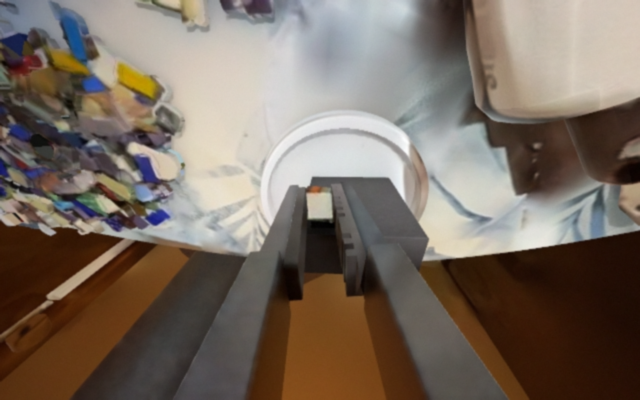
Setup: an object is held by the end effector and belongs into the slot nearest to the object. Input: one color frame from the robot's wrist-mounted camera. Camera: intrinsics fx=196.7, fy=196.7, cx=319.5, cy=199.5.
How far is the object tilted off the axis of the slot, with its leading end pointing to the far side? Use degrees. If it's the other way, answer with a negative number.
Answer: 0

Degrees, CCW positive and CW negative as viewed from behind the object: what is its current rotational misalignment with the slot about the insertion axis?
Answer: -10°

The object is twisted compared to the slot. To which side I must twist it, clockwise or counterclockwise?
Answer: Counterclockwise

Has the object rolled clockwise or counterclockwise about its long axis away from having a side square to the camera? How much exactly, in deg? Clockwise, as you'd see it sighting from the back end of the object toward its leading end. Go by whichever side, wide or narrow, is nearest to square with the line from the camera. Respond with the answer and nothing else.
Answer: 14 degrees clockwise

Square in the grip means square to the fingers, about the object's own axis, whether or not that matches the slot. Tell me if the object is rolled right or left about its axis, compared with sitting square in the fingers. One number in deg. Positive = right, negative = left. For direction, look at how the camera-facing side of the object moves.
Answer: -16

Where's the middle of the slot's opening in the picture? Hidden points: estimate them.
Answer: [324, 224]

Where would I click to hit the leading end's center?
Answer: [320, 218]

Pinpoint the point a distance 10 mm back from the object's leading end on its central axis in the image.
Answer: [320, 198]

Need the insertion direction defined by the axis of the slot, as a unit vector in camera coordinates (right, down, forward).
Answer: [0.01, 0.88, 0.48]

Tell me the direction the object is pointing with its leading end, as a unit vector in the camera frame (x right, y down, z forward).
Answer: [0.01, 0.88, 0.48]

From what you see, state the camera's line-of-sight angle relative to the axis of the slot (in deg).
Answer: 54

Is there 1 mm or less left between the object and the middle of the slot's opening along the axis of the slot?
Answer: No

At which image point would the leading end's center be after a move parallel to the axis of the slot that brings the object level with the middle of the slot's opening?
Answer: [320, 225]

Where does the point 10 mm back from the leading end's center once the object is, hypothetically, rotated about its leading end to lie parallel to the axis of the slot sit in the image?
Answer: [320, 198]

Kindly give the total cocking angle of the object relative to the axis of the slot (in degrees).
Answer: 1
